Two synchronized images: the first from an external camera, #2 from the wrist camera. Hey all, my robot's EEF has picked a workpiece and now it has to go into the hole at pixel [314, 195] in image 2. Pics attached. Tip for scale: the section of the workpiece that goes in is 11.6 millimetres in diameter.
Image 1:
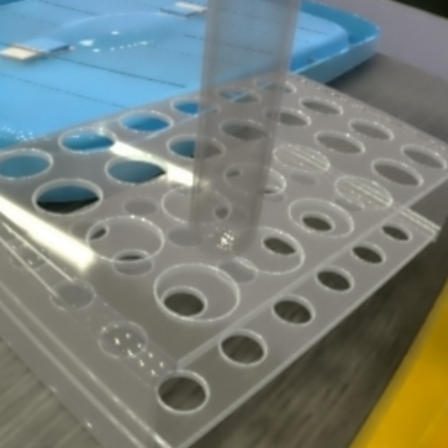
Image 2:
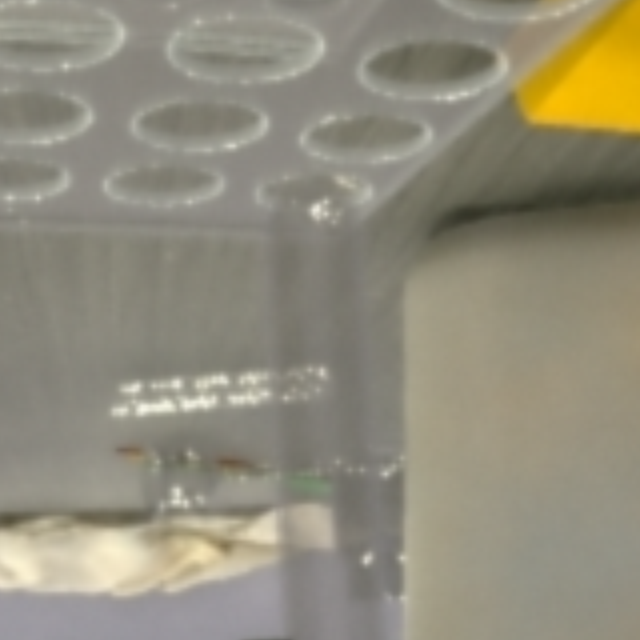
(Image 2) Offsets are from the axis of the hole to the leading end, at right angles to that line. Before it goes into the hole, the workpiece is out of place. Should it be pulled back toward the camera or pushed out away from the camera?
Pushed out
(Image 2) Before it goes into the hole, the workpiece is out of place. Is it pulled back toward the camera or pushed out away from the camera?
Pulled back
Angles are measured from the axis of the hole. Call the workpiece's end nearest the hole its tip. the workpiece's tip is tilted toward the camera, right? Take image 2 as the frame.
yes
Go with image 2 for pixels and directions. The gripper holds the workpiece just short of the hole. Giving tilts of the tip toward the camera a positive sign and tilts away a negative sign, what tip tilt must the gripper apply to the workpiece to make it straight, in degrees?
-5.9°
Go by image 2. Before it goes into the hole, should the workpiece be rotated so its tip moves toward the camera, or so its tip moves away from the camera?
It should be rotated so its tip moves away from the camera.
